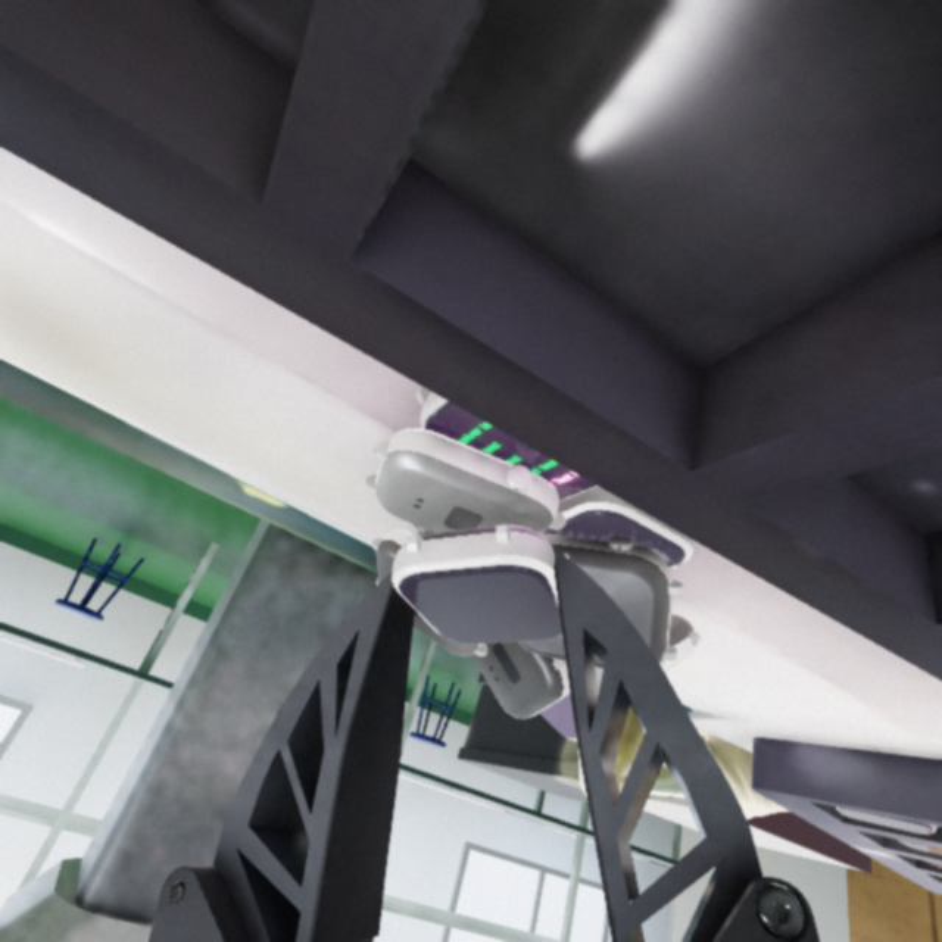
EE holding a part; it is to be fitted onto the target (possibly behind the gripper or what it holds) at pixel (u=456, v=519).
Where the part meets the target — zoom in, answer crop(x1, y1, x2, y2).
crop(310, 310, 720, 720)
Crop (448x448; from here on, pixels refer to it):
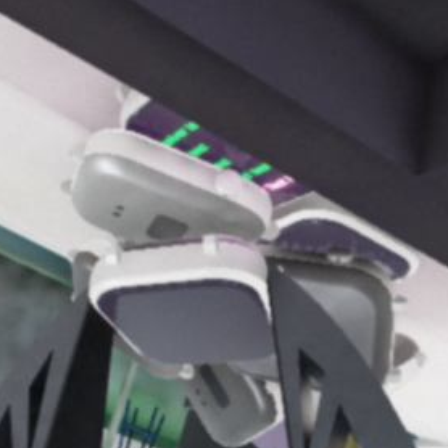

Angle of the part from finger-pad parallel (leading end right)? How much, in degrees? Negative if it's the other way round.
1

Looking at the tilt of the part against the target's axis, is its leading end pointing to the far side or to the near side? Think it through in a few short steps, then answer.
Leading end at (195, 280)
10 mm back along its center line: (193, 322)
If it were straight, that would be at (183, 322)
The difference has a component of 1.7 px to the near side
At about 1.44 px/mm, that's 1.7 / 1.44 = 1.2 mm
Its rear end leans asin(1.2 / 10) = 7° that way, so its leading end points to the far side
=> far side

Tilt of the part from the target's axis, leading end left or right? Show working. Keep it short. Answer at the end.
Leading end at (195, 280)
10 mm back along its center line: (193, 322)
If it were straight, that would be at (183, 322)
The difference has a component of 10.0 px right
At about 4.65 px/mm, that's 10.0 / 4.65 = 2.2 mm
Its rear end leans asin(2.2 / 10) = 13° that way, so its leading end points left
=> left

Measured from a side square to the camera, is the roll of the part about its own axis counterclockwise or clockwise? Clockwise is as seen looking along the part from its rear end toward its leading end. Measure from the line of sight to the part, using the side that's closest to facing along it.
counterclockwise

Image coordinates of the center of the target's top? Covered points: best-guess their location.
(159, 228)

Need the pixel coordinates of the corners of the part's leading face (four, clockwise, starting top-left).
(91, 243), (248, 224), (283, 311), (155, 321)

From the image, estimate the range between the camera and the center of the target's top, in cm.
14.7 cm

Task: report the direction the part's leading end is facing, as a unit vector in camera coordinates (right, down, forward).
[0.05, -0.81, 0.59]

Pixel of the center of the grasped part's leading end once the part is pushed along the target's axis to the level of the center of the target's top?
(205, 243)

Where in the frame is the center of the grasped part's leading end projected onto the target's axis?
(147, 264)
